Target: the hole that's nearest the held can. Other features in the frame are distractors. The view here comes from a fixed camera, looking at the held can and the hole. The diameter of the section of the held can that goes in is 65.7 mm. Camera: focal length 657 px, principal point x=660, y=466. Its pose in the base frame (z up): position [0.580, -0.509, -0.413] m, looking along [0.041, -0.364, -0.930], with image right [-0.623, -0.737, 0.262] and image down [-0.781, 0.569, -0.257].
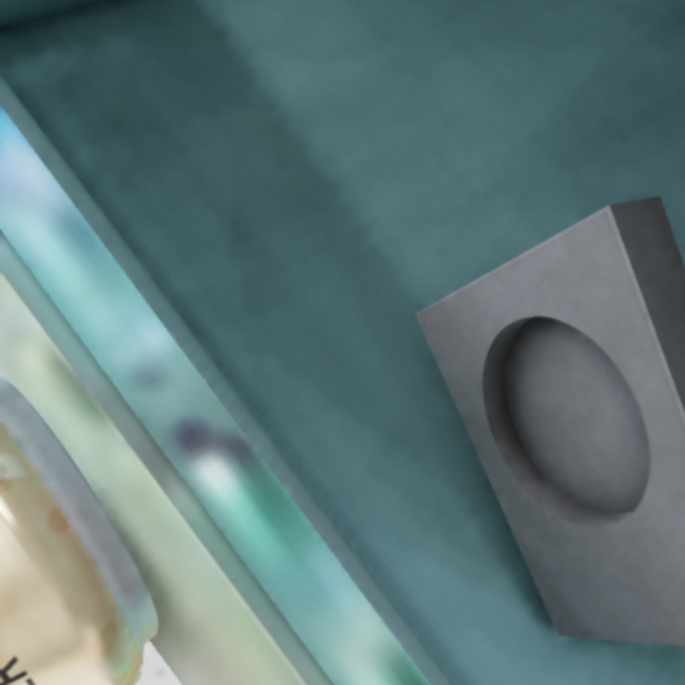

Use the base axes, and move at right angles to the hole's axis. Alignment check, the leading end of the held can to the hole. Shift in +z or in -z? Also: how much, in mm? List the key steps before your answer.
Move down in the image ≈ 25.5 mm, along [-0.94, 0.16, -0.29]
Move away from the camera ≈ 13.0 mm, along [0.33, 0.38, -0.86]
z: 25.5 × -0.29 + 13.0 × -0.86 = -18.6 mm
Final answer: -z, 18.6 mm
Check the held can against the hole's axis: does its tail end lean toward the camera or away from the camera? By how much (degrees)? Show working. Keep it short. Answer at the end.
Leading end at x=79, y=511
10 mm back along its center line: x=4, y=539
If it were straight, that would be at x=3, y=538
The difference has a component of 0.2 px away from the camera
At about 0.7 px/mm, that's 0.2 / 0.7 = 0.3 mm
Its tail end leans asin(0.3 / 10) = 2° that way, so its leading end points toward the camera
Final answer: Away, 2 deg
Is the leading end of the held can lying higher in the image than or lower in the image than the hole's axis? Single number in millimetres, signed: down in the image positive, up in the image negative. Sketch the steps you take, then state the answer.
Leading end at x=79, y=511, hole at x=559, y=427
Gap along the axis ≈ 114.4 mm
Pushed straight in, it lands at x=549, y=339
Its miss has a component of 85.0 px up in the image
Scale that way ≈ 3.34 px/mm
Offset = 85.0 / 3.34 = 25.4 mm
Final answer: -25.4
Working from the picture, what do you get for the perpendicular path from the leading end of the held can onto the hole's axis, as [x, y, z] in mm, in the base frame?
[-19.8, 8.9, -18.6]
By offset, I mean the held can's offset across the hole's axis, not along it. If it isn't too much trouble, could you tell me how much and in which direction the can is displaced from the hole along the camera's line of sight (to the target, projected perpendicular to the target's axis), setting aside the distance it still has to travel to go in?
13.0 mm toward the camera
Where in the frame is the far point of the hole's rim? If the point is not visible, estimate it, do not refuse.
x=498, y=450
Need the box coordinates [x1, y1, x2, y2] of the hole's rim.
[482, 317, 649, 527]
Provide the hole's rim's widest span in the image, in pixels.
226 px
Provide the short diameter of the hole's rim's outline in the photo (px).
145 px
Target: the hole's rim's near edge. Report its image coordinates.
x=636, y=399
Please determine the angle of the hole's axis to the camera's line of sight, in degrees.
50 deg
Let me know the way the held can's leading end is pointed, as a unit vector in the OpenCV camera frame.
[0.59, -0.41, 0.70]
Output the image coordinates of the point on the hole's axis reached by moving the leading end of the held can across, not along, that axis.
x=145, y=639
